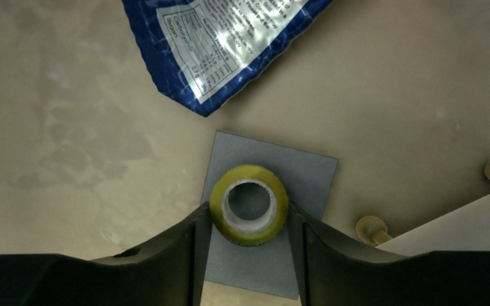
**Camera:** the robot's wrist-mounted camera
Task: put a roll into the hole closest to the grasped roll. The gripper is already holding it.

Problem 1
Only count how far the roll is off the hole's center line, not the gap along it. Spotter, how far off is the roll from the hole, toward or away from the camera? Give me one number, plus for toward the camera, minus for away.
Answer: +14.0 mm
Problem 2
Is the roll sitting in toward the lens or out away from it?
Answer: in
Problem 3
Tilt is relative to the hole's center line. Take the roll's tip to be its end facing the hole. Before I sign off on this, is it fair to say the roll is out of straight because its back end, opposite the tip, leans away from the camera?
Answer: No
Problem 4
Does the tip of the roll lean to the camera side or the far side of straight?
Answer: It leans to the far side, by 6°.
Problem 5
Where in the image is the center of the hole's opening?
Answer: (249, 213)
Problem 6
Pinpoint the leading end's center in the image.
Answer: (249, 199)
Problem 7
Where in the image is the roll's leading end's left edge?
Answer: (214, 201)
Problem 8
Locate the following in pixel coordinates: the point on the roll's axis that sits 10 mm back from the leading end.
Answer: (249, 203)
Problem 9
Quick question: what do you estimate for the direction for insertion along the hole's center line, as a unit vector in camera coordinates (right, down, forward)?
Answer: [0.00, -0.13, 0.99]
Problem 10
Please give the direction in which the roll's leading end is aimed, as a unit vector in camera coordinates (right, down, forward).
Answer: [0.03, -0.02, 1.00]
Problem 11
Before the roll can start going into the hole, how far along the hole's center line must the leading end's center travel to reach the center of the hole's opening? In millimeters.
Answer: 9.3 mm
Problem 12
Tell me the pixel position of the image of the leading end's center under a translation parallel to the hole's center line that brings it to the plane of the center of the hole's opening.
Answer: (249, 195)
